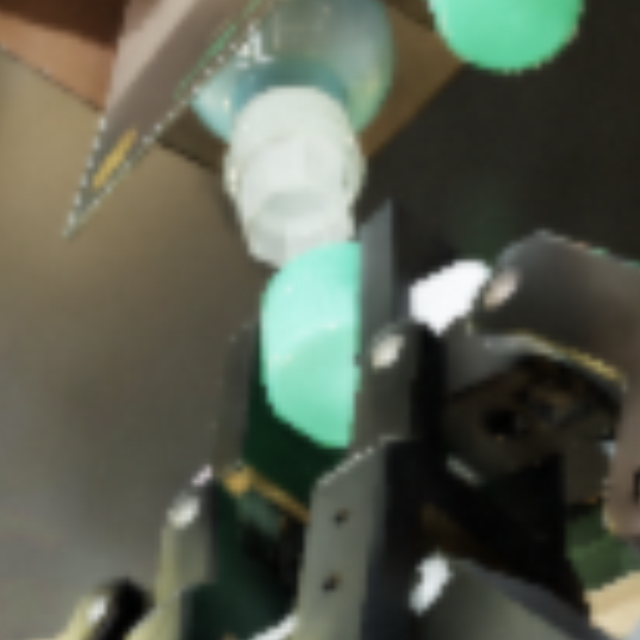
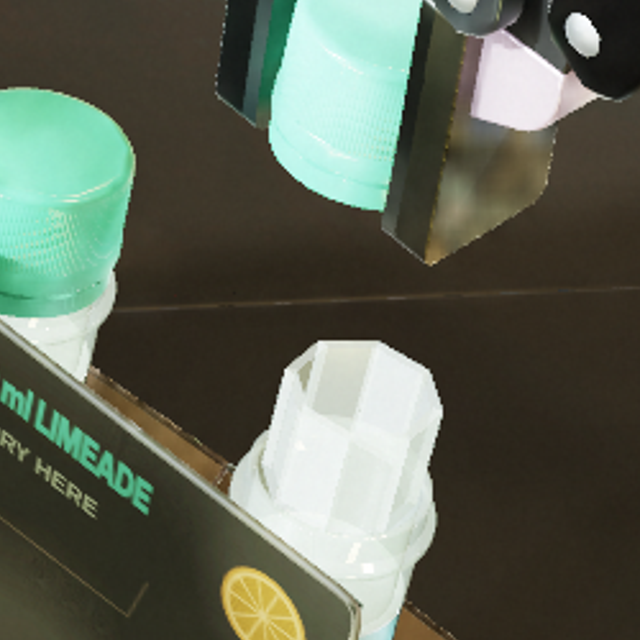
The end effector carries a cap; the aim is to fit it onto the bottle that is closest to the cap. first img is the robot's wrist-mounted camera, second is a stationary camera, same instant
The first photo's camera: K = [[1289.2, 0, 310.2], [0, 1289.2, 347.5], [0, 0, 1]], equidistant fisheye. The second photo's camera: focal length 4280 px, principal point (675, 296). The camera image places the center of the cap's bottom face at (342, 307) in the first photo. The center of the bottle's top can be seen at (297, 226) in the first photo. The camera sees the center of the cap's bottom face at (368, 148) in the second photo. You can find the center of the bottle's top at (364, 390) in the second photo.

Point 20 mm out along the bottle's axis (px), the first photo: (302, 292)
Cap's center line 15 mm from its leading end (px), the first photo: (349, 367)
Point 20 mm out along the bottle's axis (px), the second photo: (397, 268)
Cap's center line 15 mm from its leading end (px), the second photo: (392, 49)
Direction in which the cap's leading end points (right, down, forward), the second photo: [-0.23, 0.77, 0.59]
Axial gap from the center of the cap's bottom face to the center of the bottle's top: 33 mm
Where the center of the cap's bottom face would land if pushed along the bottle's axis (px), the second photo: (316, 352)
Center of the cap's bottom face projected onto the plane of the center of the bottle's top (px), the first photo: (330, 196)
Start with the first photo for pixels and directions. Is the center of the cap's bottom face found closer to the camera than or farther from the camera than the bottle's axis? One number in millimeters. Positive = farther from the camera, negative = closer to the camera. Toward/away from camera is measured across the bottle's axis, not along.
-6
